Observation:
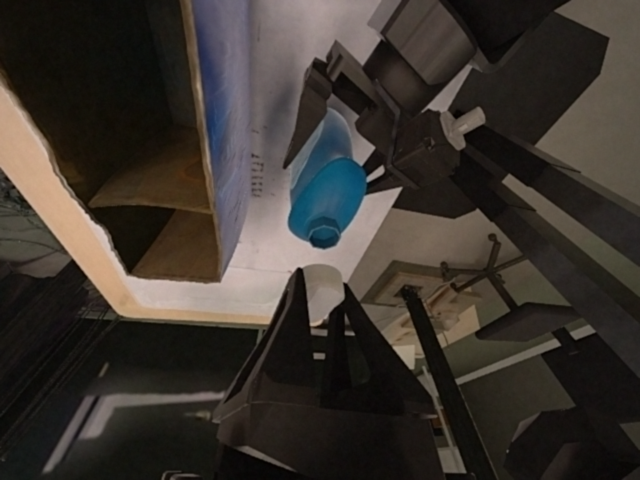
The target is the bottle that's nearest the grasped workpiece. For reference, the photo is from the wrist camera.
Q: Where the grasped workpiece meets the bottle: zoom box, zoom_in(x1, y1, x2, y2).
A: zoom_in(250, 200, 370, 320)
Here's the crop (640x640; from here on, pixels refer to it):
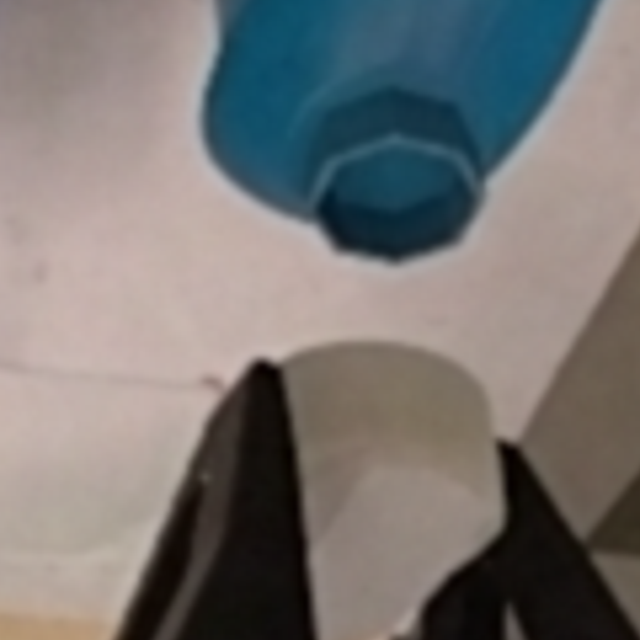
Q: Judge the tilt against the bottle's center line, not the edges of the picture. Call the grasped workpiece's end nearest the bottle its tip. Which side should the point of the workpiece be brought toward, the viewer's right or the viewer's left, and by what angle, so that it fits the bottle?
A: The viewer's left, 3°
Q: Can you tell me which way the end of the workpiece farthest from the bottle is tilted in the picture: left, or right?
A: Left
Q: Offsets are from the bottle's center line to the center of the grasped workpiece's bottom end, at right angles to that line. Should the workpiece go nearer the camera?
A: Yes
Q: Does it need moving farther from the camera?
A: No.
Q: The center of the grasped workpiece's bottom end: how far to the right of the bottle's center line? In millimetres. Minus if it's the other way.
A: -6
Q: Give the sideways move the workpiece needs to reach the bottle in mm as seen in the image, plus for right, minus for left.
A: +6 mm
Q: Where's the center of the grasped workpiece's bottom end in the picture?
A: [366, 419]
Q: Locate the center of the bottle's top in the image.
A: [396, 204]
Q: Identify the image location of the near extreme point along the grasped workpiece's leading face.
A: [357, 338]
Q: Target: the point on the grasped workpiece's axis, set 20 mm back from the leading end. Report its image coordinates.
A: [366, 564]
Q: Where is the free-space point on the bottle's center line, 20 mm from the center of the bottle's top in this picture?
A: [406, 310]
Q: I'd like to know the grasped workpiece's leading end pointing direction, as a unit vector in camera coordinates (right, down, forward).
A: [0.00, -0.69, 0.72]
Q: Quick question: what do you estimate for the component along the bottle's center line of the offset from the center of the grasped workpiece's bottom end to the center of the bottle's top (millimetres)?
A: 35 mm
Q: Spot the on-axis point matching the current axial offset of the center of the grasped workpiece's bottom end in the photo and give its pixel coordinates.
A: [415, 403]
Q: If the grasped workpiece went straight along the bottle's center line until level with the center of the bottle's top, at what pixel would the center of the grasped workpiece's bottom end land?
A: [353, 221]
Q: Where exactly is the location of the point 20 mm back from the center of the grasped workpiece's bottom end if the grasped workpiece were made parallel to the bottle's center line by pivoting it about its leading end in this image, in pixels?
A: [374, 565]
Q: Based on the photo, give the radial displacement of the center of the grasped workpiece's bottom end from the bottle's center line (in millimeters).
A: 7 mm
